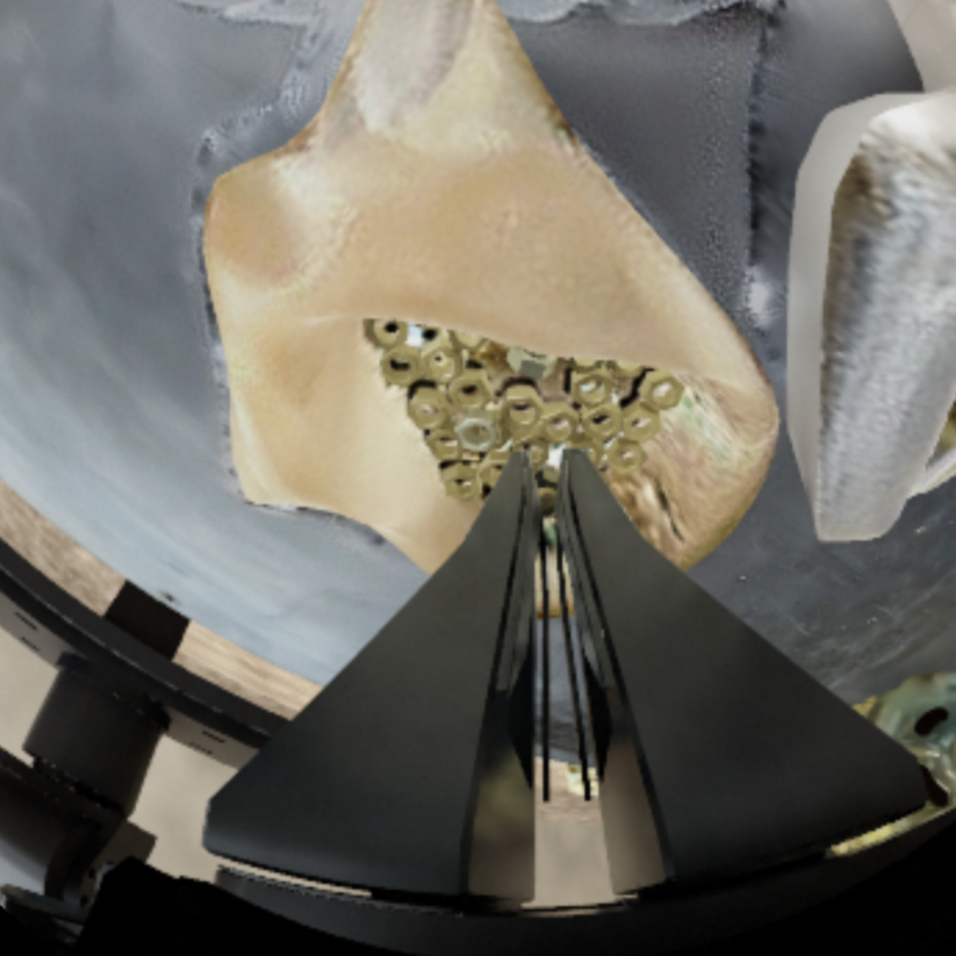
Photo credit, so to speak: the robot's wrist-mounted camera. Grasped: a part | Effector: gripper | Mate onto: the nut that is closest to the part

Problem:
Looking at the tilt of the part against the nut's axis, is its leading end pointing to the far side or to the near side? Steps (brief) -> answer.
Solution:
If it were straight, the part would be seen about 42° from end-on
It's seen about 32° from end-on
Its back end leans 42 - 32 = 10° to the near side, so its leading end points to the far side
=> Far side
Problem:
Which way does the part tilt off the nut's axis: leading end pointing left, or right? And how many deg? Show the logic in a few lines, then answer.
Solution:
Leading end at (545, 488)
10 mm back along its center line: (546, 517)
If it were straight, that would be at (546, 524)
The difference has a component of 0.3 px right
At about 5.61 px/mm, that's 0.3 / 5.61 = 0.1 mm
Its back end leans asin(0.1 / 10) = 1° that way, so its leading end points left
=> Left, 1 degree
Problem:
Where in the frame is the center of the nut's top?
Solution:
(530, 452)
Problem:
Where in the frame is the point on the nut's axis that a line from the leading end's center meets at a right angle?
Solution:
(531, 487)
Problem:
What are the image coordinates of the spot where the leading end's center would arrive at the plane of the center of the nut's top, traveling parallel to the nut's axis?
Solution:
(543, 453)
